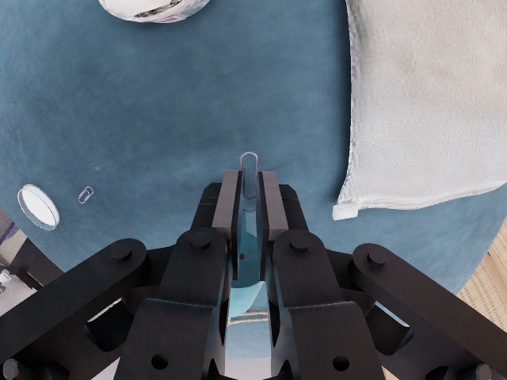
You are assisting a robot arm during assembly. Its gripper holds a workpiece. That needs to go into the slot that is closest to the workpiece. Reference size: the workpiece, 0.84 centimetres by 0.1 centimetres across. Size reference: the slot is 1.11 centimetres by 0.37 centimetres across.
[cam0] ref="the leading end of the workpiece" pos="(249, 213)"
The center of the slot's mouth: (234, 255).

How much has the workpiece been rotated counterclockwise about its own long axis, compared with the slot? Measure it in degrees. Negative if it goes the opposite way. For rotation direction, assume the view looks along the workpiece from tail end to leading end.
+3.8

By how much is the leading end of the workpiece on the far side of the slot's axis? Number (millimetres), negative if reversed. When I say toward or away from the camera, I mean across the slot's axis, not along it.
+5.8

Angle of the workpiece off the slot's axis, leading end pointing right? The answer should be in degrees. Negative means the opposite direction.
+11.6

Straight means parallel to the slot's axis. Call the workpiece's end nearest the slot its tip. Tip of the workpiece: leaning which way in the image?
Right

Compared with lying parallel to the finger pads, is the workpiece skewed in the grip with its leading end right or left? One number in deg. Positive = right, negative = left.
+0.3

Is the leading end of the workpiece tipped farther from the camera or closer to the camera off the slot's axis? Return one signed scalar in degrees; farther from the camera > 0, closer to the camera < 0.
-5.3

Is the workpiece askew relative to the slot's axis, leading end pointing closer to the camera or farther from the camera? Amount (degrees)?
Closer, 5.3 degrees

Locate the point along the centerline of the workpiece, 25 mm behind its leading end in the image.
(250, 160)

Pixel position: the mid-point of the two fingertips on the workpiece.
(249, 201)

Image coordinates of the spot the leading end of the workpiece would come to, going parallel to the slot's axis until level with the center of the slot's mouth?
(239, 247)

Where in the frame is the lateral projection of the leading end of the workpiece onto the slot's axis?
(243, 220)

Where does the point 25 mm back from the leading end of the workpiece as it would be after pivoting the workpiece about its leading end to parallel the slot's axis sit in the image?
(262, 165)

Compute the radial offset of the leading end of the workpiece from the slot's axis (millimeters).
6.0 mm
